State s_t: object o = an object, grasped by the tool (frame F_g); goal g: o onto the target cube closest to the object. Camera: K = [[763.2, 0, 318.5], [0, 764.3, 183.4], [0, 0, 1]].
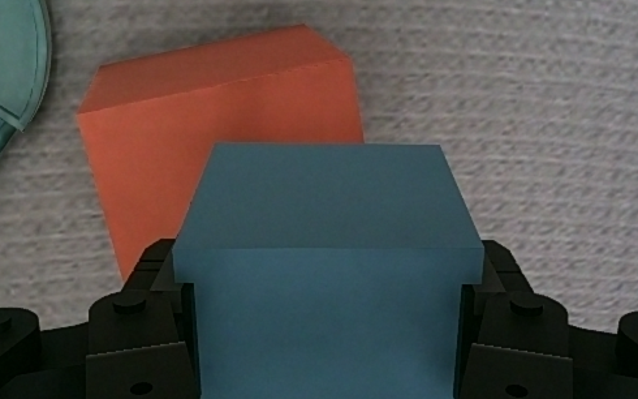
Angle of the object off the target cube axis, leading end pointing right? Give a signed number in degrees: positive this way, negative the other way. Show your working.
Leading end at (326, 245)
50 mm back along its center line: (326, 376)
If it were straight, that would be at (383, 356)
The difference has a component of 59.9 px left
At about 5.81 px/mm, that's 59.9 / 5.81 = 10.3 mm
Its rear end leans asin(10.3 / 50) = 12° that way, so its leading end points right
Answer: 12
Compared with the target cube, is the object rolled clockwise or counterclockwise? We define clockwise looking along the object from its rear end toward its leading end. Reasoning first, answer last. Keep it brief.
Across its leading end, its midline runs from (219, 244) to (433, 245)
Matched to the target cube, that would run from (221, 260) to (433, 229)
So it's rolled about 9° clockwise
Answer: clockwise
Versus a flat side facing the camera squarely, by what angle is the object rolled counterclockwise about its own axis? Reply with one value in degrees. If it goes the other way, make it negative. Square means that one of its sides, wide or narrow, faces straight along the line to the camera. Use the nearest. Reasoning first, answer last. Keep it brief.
Across its leading end, its midline runs from (219, 244) to (433, 245)
Square to the camera, that would run from (219, 245) to (433, 244)
So it's rolled about 0°
Answer: 0
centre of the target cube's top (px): (244, 212)
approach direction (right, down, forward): [-0.19, -0.31, 0.93]
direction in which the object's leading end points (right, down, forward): [0.01, -0.38, 0.93]
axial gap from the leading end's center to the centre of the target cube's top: 27.2 mm
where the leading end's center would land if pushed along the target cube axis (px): (306, 205)
